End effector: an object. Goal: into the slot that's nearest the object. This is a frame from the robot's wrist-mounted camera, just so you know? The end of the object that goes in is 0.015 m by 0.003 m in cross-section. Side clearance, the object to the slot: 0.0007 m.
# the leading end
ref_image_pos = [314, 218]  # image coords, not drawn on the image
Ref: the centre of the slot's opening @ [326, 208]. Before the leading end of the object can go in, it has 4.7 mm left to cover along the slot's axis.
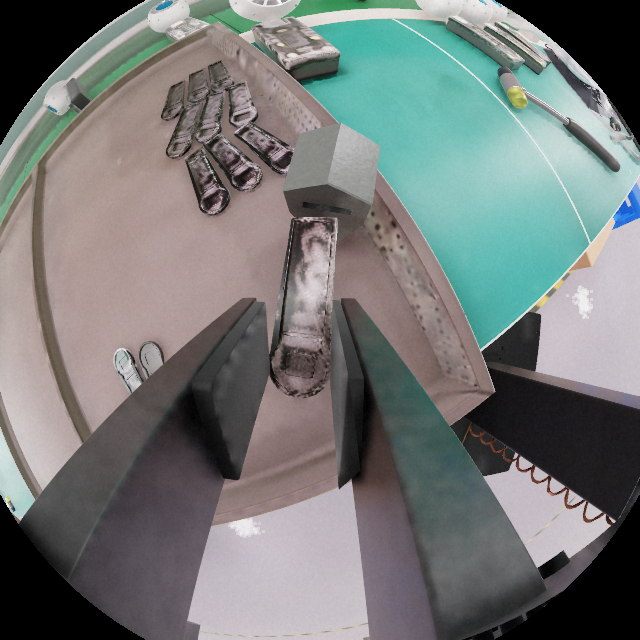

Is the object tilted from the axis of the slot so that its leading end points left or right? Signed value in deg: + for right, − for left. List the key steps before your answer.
Leading end at [314, 218]
50 mm back along its center line: [298, 378]
If it were straight, that would be at [283, 376]
The difference has a component of 15.0 px right
At about 3.29 px/mm, that's 15.0 / 3.29 = 4.6 mm
Its back end leans asin(4.6 / 50) = 5° that way, so its leading end points left
=> -5
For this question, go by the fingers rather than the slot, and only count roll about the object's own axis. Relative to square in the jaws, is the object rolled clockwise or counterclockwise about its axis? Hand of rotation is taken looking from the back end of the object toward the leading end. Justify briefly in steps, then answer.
Across its leading end, its midline runs from [292, 218] to [337, 219]
Square in the fingers, that would run from [291, 216] to [337, 220]
So it's rolled about 11° counterclockwise
=> counterclockwise
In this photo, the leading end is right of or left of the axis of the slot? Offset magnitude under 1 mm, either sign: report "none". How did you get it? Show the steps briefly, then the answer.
Leading end at [314, 218], slot at [326, 208]
Gap along the axis ≈ 4.7 mm
Pushed straight in, it lands at [317, 205]
Its miss has a component of 9.4 px left
Scale that way ≈ 3.12 px/mm
Offset = 9.4 / 3.12 = 3.0 mm
=> left
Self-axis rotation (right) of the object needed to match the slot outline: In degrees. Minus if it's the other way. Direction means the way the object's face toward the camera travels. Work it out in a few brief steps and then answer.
Across its leading end, its midline runs from [292, 218] to [337, 219]
Matched to the slot, that would run from [291, 216] to [337, 220]
So it's rolled about 9° left
=> 9
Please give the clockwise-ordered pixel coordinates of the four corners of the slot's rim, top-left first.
[301, 201], [352, 209], [350, 215], [302, 207]
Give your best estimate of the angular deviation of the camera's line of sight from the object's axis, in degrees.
68
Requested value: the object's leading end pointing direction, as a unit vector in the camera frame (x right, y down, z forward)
[0.10, -1.00, -0.01]
